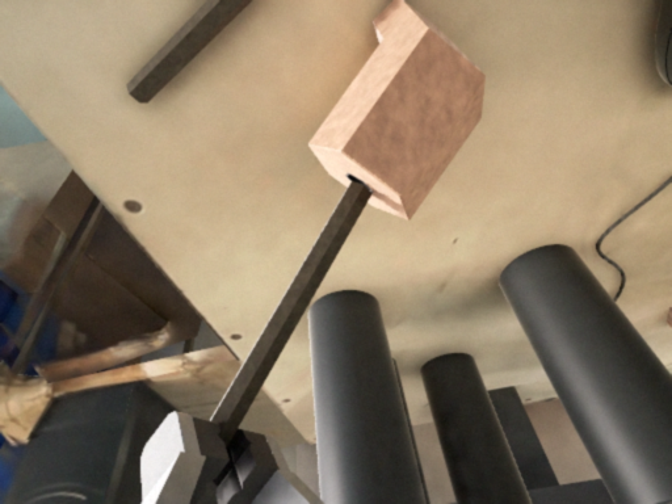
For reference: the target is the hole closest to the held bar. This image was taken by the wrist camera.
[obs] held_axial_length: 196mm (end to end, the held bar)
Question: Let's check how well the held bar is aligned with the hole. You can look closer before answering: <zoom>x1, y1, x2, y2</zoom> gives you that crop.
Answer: <zoom>270, 130, 410, 270</zoom>
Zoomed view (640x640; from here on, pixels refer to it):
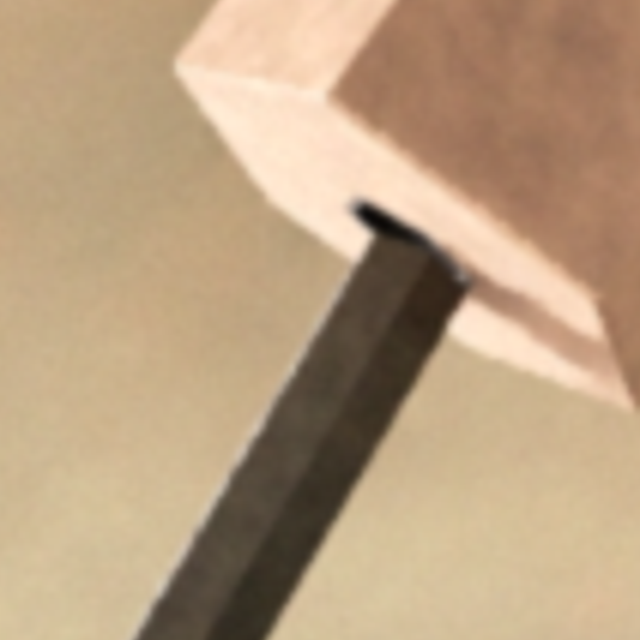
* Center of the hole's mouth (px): [409, 244]
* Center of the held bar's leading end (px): [414, 269]
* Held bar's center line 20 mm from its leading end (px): [294, 474]
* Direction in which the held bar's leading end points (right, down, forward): [0.49, -0.85, 0.18]
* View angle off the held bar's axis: 69°
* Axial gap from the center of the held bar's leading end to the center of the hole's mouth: 2 mm
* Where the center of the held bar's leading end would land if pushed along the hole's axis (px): [428, 250]
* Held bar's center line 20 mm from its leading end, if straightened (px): [273, 467]
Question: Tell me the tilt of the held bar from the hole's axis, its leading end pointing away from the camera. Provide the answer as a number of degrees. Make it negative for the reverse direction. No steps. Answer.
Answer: +9
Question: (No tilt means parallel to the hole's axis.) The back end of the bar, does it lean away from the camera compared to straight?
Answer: No
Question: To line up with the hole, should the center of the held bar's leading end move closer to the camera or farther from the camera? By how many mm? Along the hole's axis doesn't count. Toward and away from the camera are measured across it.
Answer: Hard to tell from this view: somewhere between 3 mm closer and 7 mm farther. I'd look again from closer, or from another side.
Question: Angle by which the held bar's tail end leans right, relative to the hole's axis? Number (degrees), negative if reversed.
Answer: +5
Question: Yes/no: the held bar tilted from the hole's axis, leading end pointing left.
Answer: Yes
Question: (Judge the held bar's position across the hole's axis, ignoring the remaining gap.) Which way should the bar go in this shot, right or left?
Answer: It should go left.
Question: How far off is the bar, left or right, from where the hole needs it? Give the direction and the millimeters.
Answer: 2 mm right
